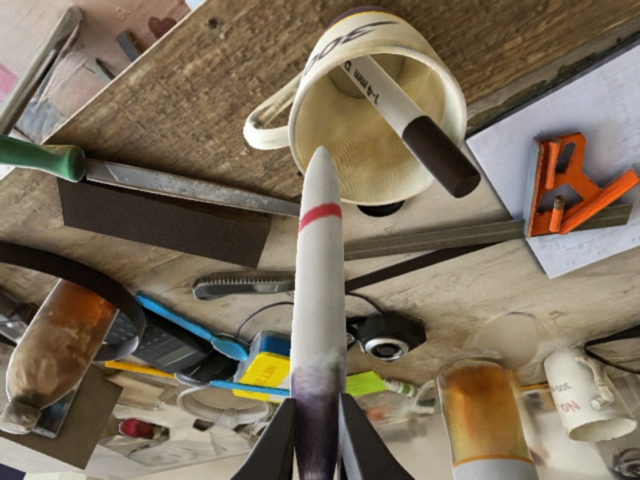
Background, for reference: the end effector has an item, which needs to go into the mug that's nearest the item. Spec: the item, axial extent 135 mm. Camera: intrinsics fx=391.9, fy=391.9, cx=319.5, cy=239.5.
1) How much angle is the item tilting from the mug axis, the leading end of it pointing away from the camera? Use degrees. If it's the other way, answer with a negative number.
-6
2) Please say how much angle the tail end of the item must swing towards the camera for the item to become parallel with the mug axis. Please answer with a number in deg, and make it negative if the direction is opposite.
6
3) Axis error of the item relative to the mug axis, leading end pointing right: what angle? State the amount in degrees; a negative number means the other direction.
1
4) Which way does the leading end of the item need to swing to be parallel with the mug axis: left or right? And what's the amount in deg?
left, 1°
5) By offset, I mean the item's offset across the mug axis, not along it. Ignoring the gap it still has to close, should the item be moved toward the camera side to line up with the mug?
No
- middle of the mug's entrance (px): (375, 137)
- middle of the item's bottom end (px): (322, 146)
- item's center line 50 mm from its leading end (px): (320, 230)
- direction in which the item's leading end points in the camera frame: [0.01, -0.78, 0.62]
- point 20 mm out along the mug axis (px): (379, 161)
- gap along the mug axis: 12.9 mm
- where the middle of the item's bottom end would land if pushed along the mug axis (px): (322, 132)
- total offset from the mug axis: 25.9 mm
